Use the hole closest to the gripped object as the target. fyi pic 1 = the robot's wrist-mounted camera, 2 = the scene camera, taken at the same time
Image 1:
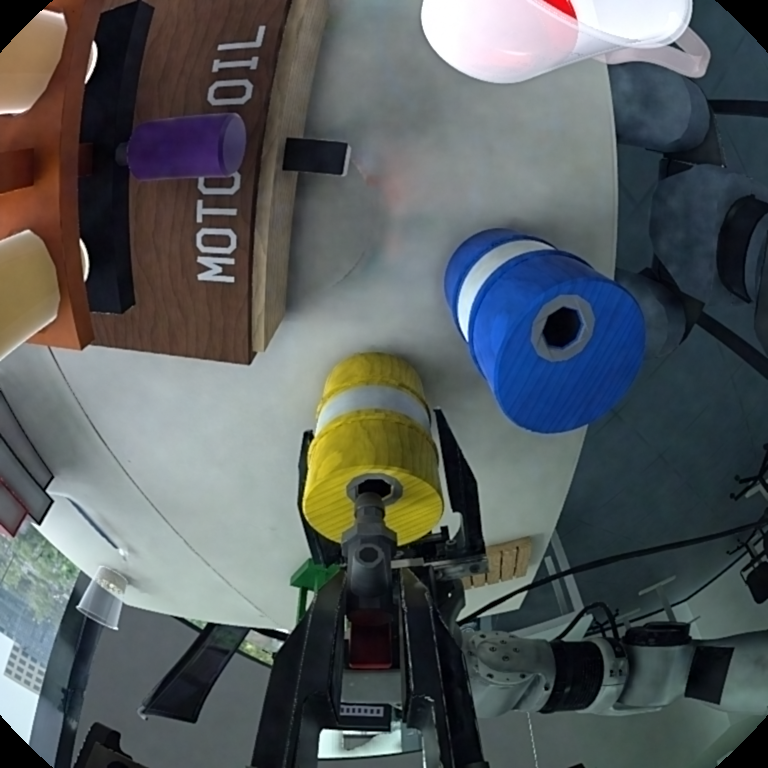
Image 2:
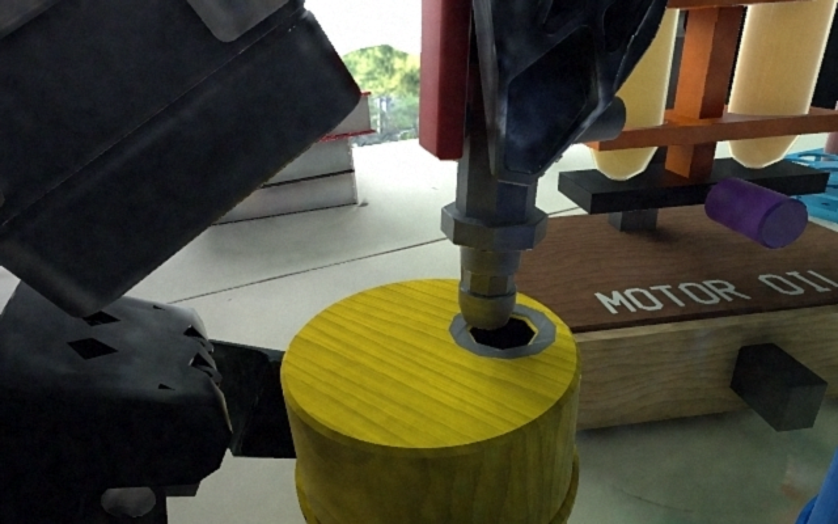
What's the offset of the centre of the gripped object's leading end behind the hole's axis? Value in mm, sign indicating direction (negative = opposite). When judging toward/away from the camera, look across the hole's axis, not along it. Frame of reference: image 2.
+0.6
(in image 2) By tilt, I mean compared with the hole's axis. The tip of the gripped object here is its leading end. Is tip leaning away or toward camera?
toward
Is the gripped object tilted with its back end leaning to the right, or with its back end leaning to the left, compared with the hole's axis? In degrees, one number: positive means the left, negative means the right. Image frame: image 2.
-4
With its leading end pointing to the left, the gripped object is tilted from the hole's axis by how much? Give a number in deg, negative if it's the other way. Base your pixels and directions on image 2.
+4
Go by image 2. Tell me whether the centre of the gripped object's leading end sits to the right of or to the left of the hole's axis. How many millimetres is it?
3.6 mm left
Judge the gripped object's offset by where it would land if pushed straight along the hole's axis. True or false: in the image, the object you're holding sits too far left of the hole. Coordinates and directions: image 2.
True
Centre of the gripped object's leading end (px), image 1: (369, 499)
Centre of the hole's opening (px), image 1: (374, 491)
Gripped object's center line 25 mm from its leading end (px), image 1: (369, 552)
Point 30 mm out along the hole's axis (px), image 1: (375, 559)
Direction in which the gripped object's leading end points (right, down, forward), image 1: [-0.03, -0.48, 0.88]
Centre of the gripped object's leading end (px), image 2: (485, 318)
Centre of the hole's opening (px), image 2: (502, 328)
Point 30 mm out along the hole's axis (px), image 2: (504, 190)
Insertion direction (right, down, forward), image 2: [0.06, 0.91, 0.42]
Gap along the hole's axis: 1.8 mm
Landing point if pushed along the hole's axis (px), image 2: (485, 326)
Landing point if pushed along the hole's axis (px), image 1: (369, 496)
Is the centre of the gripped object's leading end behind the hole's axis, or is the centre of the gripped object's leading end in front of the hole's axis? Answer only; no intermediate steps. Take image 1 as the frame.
Behind
